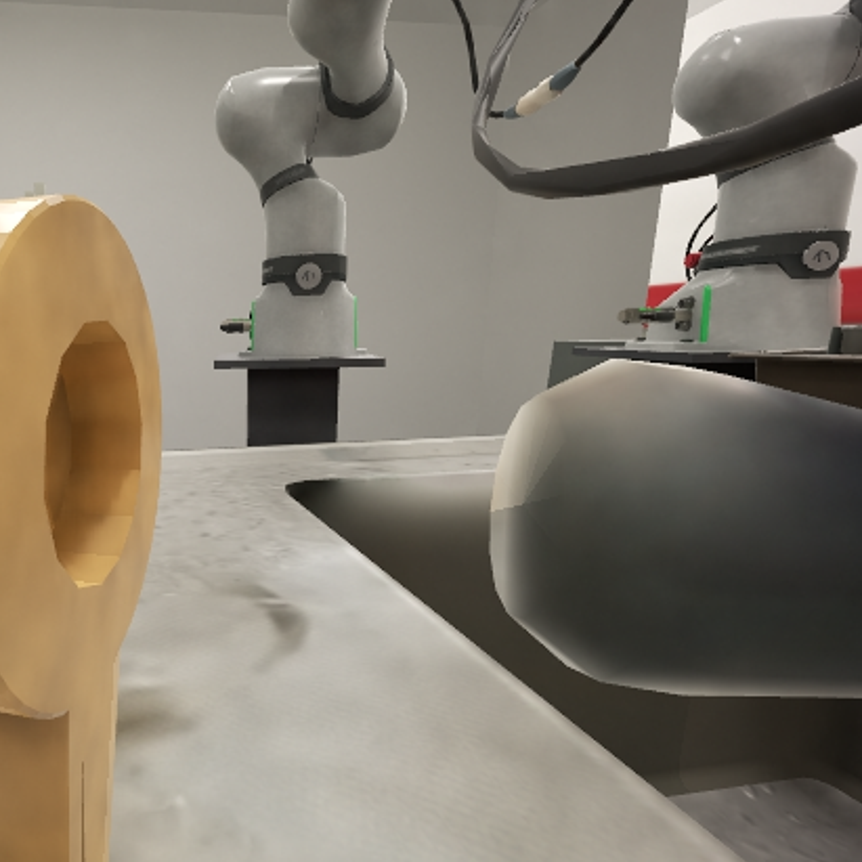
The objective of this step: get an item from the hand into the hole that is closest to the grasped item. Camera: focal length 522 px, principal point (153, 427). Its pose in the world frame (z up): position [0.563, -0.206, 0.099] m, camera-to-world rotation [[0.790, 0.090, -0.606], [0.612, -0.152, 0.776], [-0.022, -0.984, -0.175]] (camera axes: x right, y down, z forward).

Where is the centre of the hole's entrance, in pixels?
(104, 452)
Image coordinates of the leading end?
(522, 504)
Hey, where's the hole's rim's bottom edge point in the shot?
(97, 586)
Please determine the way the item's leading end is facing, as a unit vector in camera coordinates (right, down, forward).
[-0.93, -0.12, 0.34]
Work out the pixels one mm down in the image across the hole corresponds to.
6.4
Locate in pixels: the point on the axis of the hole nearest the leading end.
(534, 468)
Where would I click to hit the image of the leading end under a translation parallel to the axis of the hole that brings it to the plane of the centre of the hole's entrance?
(110, 481)
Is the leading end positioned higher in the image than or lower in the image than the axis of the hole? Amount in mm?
5 mm lower
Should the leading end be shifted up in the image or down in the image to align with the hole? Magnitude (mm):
5 mm up
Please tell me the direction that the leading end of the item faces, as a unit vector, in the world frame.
[-0.95, -0.29, 0.08]
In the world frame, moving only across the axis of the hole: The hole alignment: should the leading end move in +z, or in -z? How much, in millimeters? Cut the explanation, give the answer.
5 mm +z
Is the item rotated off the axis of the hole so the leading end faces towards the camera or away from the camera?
away
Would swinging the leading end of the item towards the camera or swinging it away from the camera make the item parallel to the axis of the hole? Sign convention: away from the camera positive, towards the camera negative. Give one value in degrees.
-4
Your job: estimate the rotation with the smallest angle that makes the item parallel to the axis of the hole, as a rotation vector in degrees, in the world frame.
[2, -4, 5]
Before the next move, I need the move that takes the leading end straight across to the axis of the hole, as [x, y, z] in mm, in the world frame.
[0.9, -2.1, 5.4]
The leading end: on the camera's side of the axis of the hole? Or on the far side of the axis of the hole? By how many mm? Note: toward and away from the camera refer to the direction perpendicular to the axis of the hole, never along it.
4 mm to the far side
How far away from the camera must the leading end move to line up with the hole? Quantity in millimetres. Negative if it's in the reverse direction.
-4
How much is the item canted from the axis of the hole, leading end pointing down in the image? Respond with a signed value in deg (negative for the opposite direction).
-6
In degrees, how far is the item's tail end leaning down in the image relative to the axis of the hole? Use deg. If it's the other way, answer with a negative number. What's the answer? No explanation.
6
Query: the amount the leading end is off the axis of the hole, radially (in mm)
6
